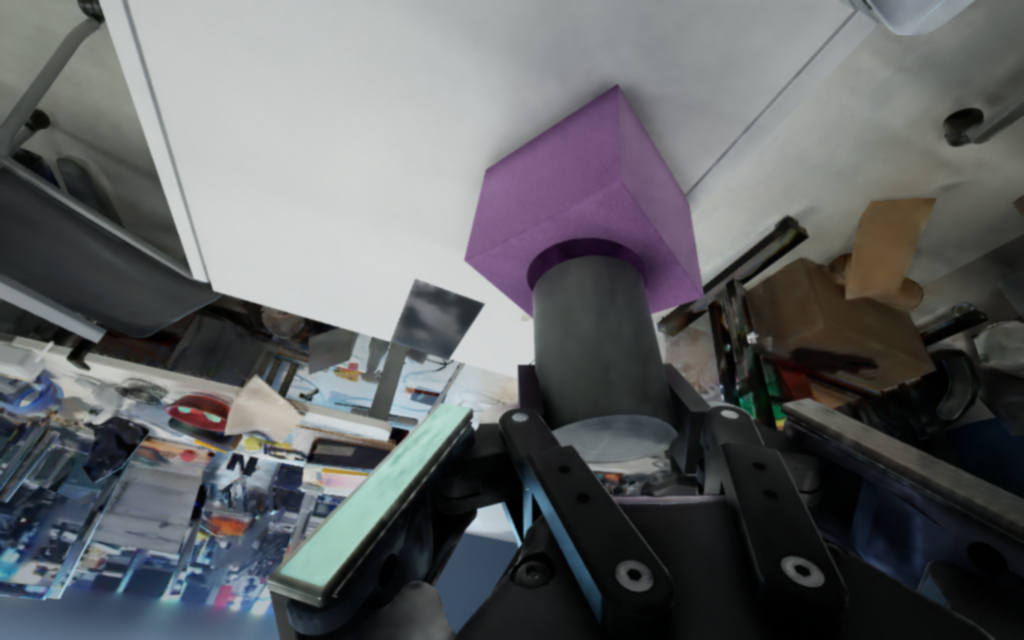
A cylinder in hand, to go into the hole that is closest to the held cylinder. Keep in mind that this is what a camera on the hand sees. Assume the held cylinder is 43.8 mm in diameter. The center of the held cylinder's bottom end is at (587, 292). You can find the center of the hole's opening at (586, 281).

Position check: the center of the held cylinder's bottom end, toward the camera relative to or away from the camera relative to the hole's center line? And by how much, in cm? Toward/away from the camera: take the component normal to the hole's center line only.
0.3 cm away

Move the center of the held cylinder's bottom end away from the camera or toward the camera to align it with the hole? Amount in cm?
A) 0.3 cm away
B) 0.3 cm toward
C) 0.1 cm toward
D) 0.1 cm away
B

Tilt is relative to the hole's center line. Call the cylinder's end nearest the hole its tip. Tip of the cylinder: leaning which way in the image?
Left

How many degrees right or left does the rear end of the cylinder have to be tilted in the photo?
7.3° left.

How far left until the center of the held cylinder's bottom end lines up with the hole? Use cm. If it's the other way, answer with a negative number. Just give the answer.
0.0
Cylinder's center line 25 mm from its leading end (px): (594, 344)
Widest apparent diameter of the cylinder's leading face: 112 px
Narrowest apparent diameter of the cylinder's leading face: 69 px
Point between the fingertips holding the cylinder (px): (593, 386)
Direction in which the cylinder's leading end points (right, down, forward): [-0.01, -0.81, 0.58]
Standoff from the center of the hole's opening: 0.3 cm
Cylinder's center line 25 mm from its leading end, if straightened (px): (585, 344)
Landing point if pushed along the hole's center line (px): (587, 285)
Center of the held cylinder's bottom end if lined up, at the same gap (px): (586, 287)
